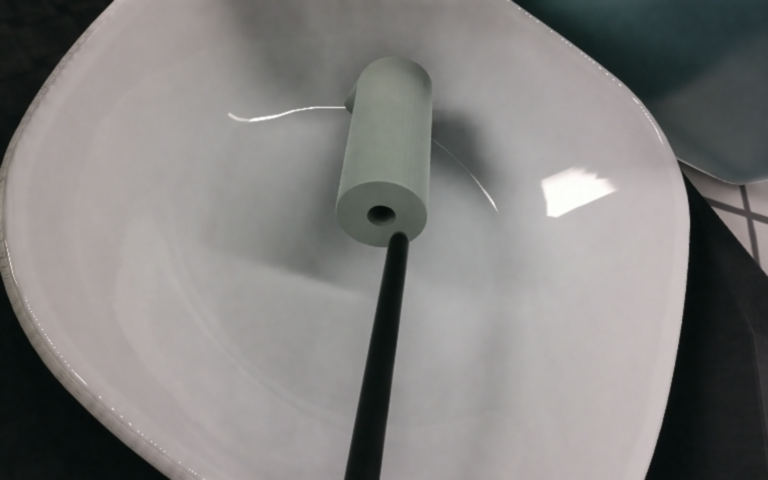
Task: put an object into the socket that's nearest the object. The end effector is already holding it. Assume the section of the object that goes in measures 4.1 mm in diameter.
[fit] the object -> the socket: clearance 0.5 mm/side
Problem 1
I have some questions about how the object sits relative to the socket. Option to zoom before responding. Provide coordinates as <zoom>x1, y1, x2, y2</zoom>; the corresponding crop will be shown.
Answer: <zoom>320, 160, 500, 340</zoom>
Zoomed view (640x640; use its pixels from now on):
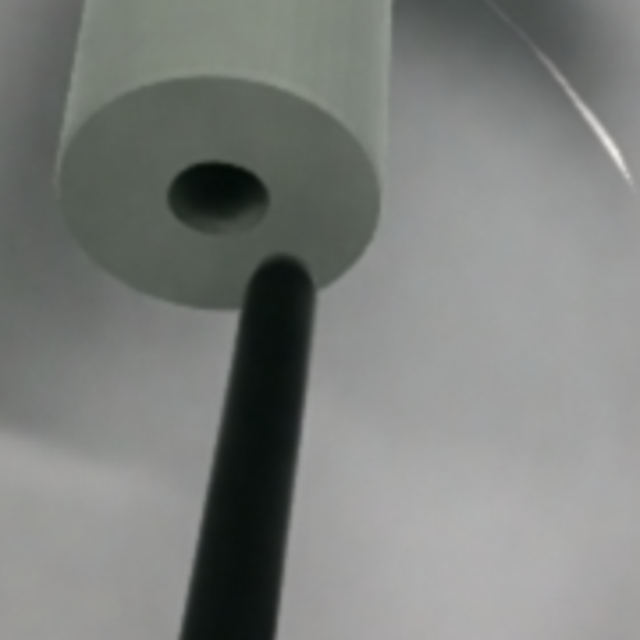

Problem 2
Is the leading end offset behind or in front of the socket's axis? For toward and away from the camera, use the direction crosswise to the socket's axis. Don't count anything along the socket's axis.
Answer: Behind

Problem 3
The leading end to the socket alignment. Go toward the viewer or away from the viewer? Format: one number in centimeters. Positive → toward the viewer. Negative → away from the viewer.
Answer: 0.17

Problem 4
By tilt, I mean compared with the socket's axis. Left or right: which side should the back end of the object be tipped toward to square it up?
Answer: Right

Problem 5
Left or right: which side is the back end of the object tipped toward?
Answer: Left

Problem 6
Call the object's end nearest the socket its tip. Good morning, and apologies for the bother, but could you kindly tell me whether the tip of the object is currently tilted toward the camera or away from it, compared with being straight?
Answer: Away

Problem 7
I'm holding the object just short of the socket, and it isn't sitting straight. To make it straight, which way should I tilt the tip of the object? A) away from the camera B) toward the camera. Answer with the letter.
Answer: B
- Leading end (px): (285, 269)
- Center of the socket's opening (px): (218, 199)
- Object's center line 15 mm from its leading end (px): (250, 493)
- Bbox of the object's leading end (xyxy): [250, 243, 320, 294]
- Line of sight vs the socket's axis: 44°
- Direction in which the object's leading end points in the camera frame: [0.13, -0.69, 0.71]
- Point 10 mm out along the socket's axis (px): (202, 344)
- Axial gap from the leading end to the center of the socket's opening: 0.28 cm
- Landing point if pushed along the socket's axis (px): (288, 230)
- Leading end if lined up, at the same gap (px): (214, 237)
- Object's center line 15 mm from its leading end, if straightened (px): (267, 501)
